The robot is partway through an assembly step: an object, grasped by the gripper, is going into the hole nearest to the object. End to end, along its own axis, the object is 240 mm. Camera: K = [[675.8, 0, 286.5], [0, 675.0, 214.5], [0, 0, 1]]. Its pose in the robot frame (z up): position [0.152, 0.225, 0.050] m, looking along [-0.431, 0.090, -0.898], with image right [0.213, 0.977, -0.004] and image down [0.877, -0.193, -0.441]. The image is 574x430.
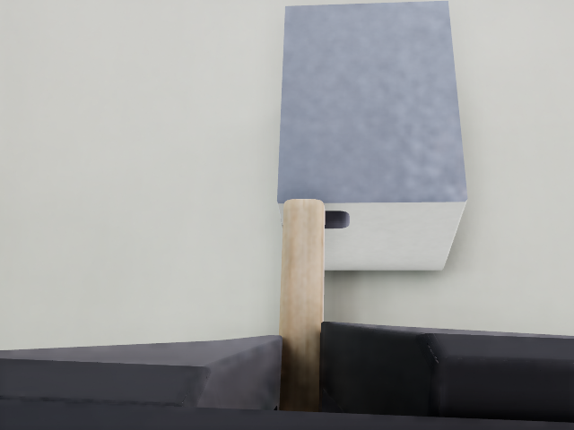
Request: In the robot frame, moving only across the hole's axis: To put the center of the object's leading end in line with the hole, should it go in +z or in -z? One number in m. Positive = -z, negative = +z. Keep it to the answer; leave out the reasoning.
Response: 0.0073
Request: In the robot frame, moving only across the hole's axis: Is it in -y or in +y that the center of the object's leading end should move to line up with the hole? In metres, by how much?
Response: +y, 0.0048 m
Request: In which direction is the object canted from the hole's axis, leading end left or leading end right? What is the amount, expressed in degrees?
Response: 0°
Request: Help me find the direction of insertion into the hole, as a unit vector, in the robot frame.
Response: [-0.97, 0.24, 0.00]
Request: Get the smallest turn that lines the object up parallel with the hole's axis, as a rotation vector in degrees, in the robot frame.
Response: [-1, -4, 0]
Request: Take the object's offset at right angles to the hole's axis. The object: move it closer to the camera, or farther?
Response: Farther
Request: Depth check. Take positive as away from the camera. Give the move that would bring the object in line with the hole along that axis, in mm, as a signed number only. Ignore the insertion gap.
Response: +7.4
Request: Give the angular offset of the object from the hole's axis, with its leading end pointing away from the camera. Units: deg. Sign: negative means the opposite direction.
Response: -4
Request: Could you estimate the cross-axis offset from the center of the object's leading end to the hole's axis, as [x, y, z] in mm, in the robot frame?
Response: [1.2, 4.8, -7.3]
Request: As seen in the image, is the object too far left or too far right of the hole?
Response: Too far left
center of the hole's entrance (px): (328, 219)
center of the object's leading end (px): (304, 205)
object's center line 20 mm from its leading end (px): (301, 310)
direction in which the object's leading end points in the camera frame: [0.03, -0.93, 0.37]
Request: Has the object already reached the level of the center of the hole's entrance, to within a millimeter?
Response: yes
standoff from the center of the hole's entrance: 0.0007 m
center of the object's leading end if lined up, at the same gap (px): (328, 223)
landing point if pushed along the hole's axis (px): (304, 202)
